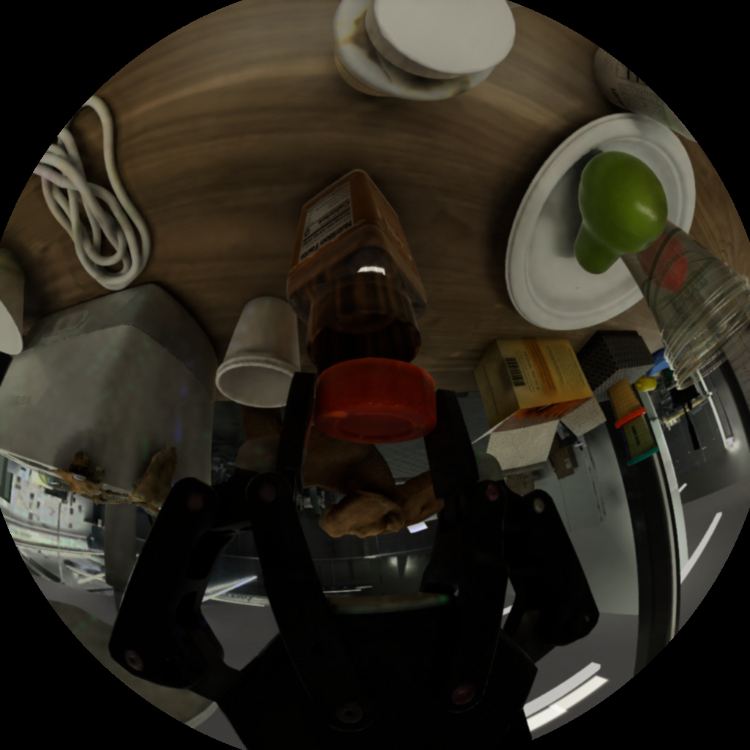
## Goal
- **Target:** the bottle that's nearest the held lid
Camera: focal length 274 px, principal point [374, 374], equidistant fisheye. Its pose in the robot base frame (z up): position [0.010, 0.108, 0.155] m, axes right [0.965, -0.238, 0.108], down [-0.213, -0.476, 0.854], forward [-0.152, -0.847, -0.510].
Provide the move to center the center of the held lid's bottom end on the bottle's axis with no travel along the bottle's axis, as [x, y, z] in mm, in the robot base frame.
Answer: [1.5, 19.1, 0.0]

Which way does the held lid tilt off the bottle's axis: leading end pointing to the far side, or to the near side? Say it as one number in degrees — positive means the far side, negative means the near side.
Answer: -1

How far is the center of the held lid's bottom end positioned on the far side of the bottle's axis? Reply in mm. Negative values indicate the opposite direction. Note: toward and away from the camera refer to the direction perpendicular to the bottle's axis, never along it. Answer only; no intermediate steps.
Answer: 19.0

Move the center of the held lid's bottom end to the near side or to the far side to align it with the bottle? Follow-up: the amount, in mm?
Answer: 19.0 mm to the near side

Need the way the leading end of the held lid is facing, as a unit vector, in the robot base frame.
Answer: [0.13, 0.00, -0.99]

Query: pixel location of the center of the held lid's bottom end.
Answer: [375, 389]

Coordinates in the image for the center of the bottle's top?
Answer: [364, 350]

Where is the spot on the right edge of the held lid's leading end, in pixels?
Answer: [435, 389]

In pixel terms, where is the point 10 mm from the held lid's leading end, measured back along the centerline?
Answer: [375, 414]

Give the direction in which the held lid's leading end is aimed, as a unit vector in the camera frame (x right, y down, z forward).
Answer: [0.02, -0.87, 0.49]

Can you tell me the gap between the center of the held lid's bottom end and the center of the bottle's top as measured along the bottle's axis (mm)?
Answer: 4.7

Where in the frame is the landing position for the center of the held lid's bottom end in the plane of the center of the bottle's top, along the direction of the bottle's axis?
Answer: [374, 378]
